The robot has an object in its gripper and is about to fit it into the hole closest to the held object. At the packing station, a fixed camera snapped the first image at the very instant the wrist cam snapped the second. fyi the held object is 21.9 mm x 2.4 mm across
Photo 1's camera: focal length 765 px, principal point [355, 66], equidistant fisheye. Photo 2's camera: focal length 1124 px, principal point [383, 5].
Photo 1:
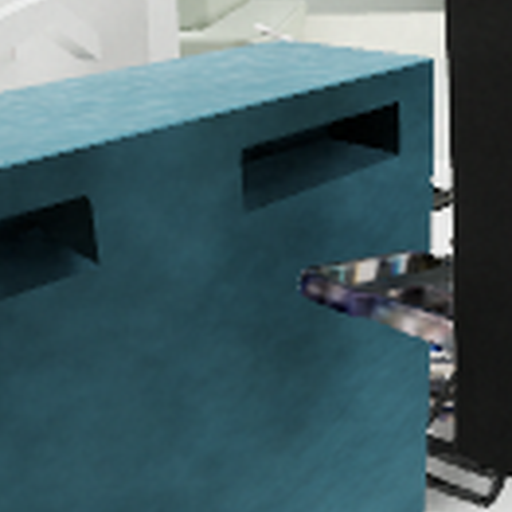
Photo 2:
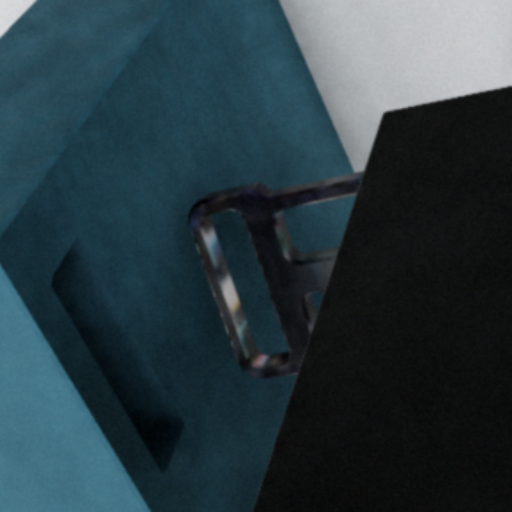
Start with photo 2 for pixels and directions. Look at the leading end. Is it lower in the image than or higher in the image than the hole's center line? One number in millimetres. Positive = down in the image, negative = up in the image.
-5.0
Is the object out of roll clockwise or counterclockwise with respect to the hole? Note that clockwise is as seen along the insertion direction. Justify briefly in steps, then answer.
Across its leading end, its midline runs from [185, 204] to [246, 376]
Matched to the hole, that would run from [176, 216] to [253, 361]
So it's rolled about 14° clockwise
Answer: clockwise
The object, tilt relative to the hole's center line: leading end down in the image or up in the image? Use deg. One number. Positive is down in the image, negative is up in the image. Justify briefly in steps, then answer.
Leading end at [216, 291]
10 mm back along its center line: [297, 275]
If it were straight, that would be at [297, 275]
The difference has a component of 0.5 px up in the image
At about 9.39 px/mm, that's 0.5 / 9.39 = 0.1 mm
Its tail end leans asin(0.1 / 10) = 1° that way, so its leading end points down in the image
Answer: 1
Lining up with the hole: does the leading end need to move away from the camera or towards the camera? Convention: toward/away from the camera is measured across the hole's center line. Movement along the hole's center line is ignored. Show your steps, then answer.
Photo 2: leading end at [216, 291], hole at [121, 358]
Photo 1: leading end at [357, 267], hole at [329, 152]
Let g be the gap along the axis, d the offset away from photo 2's camera, and s the offset downward in photo 2
s ≈ -5.0 mm
In photo 2 it looks 11.0 mm out along the axis: 0.84 g + 0.54 d + 0.01 s = 11.0
In photo 1 it looks 11.8 mm across the axis (down is positive): 0.97 d - 0.25 s = 11.8
Solving: g = 6.2 mm, d = 10.9 mm
Answer: towards
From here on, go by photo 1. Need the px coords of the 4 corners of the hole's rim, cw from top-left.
[239, 149], [400, 100], [400, 154], [243, 214]
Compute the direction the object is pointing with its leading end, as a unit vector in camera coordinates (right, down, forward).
[-0.76, -0.11, 0.64]
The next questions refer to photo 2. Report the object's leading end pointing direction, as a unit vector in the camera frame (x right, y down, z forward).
[-0.92, 0.25, 0.29]
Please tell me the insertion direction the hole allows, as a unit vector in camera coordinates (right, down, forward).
[-0.93, 0.24, 0.29]
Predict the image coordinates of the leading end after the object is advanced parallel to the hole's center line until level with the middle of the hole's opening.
[168, 300]
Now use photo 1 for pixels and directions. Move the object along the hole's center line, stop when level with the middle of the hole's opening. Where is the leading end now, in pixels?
[317, 253]
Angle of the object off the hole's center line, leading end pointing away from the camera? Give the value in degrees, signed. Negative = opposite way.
0
